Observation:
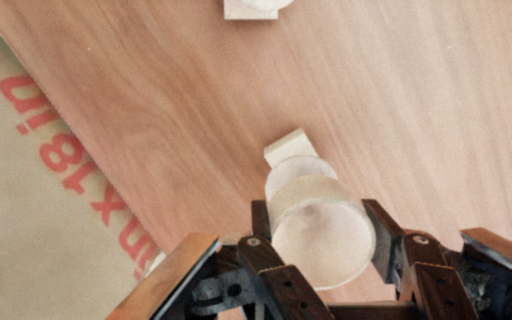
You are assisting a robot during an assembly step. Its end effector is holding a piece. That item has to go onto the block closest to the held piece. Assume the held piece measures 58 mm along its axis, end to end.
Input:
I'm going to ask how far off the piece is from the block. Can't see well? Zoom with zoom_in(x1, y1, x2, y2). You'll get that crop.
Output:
zoom_in(210, 130, 370, 290)
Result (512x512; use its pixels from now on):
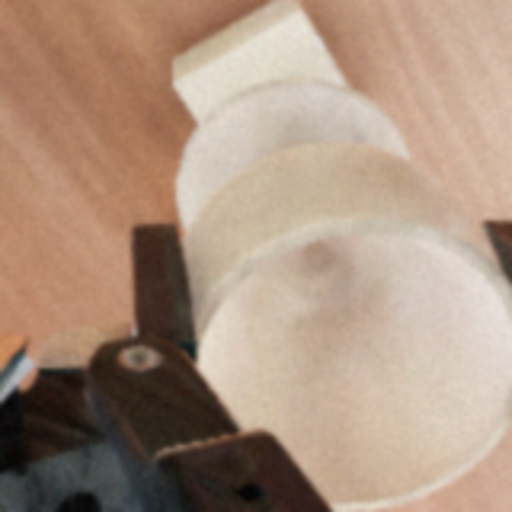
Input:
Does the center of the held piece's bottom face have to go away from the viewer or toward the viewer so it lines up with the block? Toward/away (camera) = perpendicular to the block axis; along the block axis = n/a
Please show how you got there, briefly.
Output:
Leading end at (291, 182), block at (271, 106)
Gap along the axis ≈ 24.8 mm
Pushed straight on, it lands at (276, 127)
Its miss has a component of 21.3 px away from the viewer
Scale that way ≈ 4.59 px/mm
Offset = 21.3 / 4.59 = 4.6 mm
Answer: toward
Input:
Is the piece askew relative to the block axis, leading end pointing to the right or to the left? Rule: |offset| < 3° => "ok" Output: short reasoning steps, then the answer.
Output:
Leading end at (291, 182)
50 mm back along its center line: (346, 342)
If it were straight, that would be at (336, 342)
The difference has a component of 9.2 px to the right
At about 7.32 px/mm, that's 9.2 / 7.32 = 1.3 mm
Its tail end leans asin(1.3 / 50) = 1° that way, so its leading end points to the left
Answer: ok
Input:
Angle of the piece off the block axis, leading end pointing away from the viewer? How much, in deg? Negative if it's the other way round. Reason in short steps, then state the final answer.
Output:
If it were straight, the piece would be seen about 27° from end-on
It's seen about 28° from end-on
Its tail end leans 28 - 27 = 1° away from the viewer, so its leading end points toward the viewer
Answer: -1
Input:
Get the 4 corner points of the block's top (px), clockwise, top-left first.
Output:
(170, 84), (299, 9), (370, 128), (244, 197)
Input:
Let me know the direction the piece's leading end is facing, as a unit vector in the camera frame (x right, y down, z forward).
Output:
[-0.03, -0.37, 0.93]
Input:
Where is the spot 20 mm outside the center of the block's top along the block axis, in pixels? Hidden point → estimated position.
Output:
(283, 148)
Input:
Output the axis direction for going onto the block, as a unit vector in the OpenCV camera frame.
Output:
[0.00, -0.37, 0.93]
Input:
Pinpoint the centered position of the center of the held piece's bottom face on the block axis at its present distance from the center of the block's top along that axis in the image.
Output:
(286, 159)
